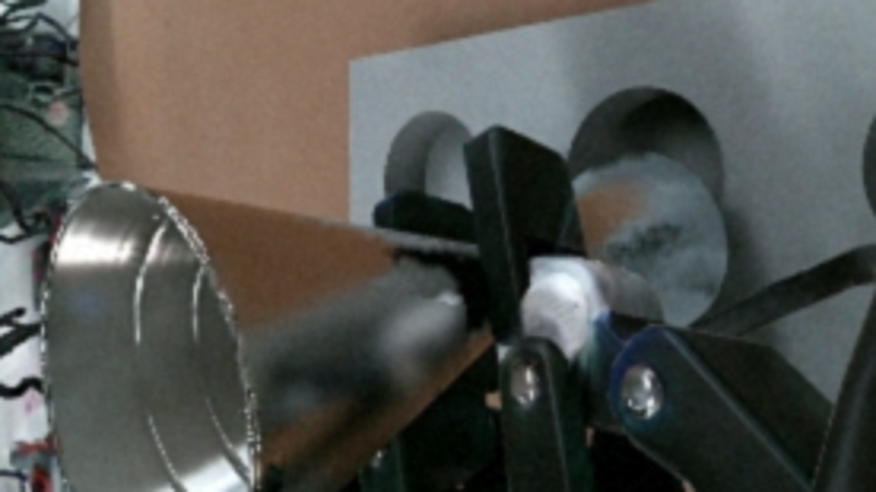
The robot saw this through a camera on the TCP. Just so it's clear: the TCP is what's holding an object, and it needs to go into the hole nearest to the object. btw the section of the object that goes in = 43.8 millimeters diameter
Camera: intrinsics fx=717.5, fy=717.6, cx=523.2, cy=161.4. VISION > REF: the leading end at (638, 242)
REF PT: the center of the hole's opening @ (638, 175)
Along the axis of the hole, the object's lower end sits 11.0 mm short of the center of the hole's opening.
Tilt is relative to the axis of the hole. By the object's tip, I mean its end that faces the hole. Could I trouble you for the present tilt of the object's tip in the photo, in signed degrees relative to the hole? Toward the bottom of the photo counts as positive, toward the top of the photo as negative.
-5°
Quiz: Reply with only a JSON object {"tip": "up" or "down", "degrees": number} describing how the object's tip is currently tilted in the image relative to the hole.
{"tip": "up", "degrees": 5}
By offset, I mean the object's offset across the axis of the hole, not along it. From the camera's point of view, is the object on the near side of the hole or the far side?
The near side.
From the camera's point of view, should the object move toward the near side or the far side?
Toward the far side.
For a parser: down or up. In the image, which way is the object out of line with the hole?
down
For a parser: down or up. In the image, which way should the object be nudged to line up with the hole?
up
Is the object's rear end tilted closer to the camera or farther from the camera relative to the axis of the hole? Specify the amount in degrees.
Closer, 1°
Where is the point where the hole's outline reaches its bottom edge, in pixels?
(645, 265)
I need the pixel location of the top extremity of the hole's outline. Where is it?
(632, 87)
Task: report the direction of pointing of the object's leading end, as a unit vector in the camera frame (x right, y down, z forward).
[0.60, -0.05, 0.80]
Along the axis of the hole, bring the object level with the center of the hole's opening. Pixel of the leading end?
(660, 239)
